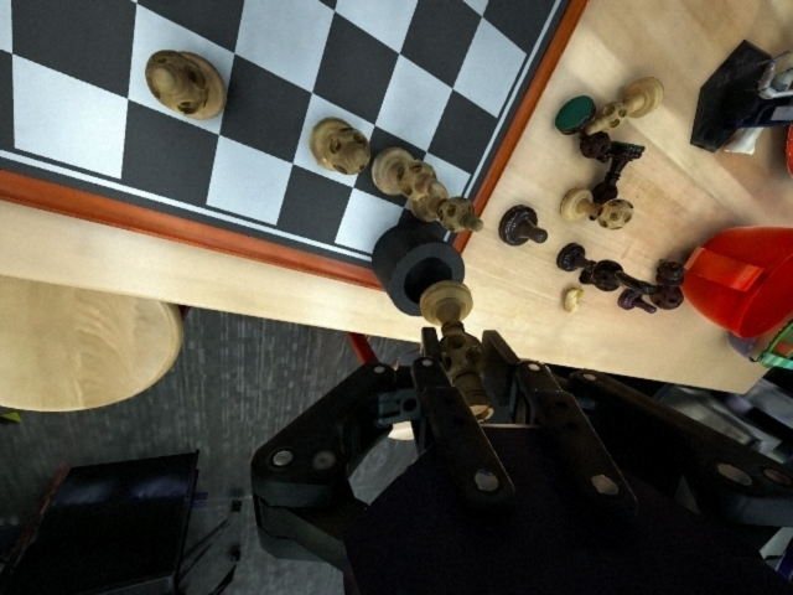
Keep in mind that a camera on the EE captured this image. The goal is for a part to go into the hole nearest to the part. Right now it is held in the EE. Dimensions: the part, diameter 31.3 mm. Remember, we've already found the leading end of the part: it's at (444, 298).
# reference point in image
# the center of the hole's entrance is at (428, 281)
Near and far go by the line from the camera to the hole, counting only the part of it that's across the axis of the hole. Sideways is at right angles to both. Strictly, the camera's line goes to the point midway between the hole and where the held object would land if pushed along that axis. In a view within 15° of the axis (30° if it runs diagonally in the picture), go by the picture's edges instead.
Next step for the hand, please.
Swing the part's back end 19 degrees right, pivoting on its leading end. Then push it straight in.
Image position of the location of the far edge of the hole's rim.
(442, 296)
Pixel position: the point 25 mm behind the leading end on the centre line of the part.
(453, 329)
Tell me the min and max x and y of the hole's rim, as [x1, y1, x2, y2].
[404, 257, 451, 304]
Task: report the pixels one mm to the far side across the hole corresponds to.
1.2
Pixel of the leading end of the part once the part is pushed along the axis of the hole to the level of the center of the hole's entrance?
(427, 281)
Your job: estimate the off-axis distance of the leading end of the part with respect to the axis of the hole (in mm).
0.7 mm
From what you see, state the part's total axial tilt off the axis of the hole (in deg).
19 degrees
